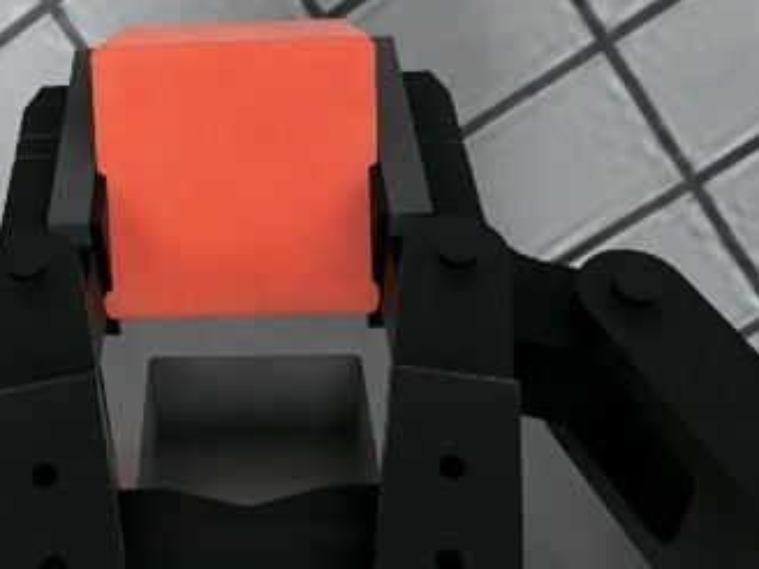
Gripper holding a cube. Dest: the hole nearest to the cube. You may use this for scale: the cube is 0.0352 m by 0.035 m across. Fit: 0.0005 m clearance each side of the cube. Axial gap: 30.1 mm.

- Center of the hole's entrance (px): (256, 432)
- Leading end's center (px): (241, 278)
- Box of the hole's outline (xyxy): [132, 354, 387, 525]
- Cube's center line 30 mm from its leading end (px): (233, 70)
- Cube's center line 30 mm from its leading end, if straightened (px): (235, 92)
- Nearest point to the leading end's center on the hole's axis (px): (253, 278)
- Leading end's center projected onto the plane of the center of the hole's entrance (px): (245, 432)

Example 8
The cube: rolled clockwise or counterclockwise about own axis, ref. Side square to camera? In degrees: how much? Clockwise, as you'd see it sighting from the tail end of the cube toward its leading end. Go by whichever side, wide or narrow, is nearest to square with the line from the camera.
Clockwise, 1°

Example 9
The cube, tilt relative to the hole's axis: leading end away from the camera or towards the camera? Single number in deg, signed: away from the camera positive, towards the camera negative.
-20

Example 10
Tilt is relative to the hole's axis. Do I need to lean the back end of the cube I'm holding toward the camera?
Yes.

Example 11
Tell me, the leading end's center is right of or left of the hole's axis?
Left

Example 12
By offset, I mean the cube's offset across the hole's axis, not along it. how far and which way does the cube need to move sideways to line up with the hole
1.7 mm right

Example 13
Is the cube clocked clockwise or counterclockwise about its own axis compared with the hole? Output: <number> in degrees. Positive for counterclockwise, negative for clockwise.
0
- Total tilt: 20°
